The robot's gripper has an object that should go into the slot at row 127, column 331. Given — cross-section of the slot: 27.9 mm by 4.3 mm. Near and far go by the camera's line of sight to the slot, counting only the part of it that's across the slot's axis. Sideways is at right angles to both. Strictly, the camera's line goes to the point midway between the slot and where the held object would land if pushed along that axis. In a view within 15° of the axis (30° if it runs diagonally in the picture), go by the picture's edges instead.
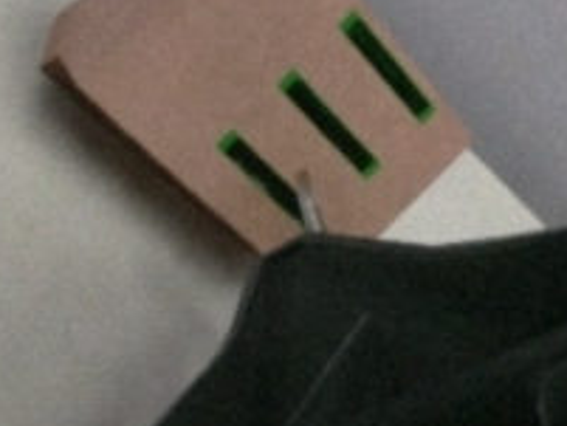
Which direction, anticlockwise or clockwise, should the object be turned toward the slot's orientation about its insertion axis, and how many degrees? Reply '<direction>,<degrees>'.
anticlockwise,23
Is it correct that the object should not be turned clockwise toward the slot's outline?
Yes
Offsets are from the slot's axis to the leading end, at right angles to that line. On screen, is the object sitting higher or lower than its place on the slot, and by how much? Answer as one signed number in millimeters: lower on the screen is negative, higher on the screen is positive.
-14 mm
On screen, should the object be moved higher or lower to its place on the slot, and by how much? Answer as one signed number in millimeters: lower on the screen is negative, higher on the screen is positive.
+14 mm
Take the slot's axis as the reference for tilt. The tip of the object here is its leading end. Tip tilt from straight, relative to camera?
12° away from the camera.
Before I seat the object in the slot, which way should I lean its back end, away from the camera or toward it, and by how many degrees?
Away from the camera, by 12 degrees.
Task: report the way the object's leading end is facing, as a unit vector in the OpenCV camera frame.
[-0.11, -0.42, 0.90]
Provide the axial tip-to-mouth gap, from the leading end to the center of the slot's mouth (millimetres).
8
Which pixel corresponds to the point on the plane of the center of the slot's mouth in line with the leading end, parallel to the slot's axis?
(299, 193)
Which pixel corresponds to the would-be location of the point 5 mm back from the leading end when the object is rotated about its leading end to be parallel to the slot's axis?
(326, 221)
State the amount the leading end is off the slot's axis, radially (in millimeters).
15
